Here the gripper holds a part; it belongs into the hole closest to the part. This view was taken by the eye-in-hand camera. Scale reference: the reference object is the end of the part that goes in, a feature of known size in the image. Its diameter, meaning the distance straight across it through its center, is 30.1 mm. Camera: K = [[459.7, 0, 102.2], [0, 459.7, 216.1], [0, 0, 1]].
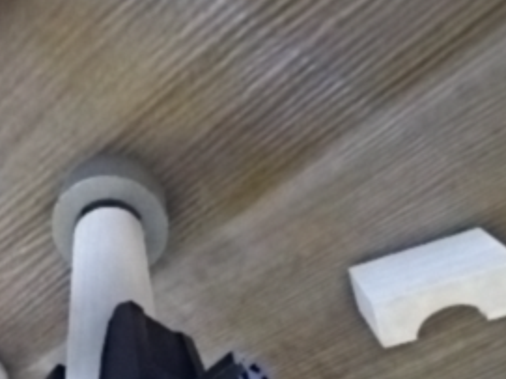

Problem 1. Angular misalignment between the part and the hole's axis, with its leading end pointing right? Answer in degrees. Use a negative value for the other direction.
-5.5

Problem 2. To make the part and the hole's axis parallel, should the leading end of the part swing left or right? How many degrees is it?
Right, 5.5 deg

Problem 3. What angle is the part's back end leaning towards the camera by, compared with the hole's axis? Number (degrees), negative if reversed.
-6.8

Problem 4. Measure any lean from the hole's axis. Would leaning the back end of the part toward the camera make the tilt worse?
No

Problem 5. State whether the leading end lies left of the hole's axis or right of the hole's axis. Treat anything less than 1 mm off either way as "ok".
ok

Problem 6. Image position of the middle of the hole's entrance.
(109, 231)

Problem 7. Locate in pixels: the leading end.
(108, 235)

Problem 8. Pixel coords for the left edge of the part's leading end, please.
(74, 233)

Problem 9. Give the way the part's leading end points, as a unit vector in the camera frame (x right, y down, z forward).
[-0.02, -0.56, 0.83]

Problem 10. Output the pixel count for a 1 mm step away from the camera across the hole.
2.0

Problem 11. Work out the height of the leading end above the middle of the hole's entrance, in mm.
4 mm

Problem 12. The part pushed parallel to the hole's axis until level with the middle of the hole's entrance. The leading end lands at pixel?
(109, 231)

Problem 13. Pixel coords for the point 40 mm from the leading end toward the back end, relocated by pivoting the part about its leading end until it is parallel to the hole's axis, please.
(102, 289)
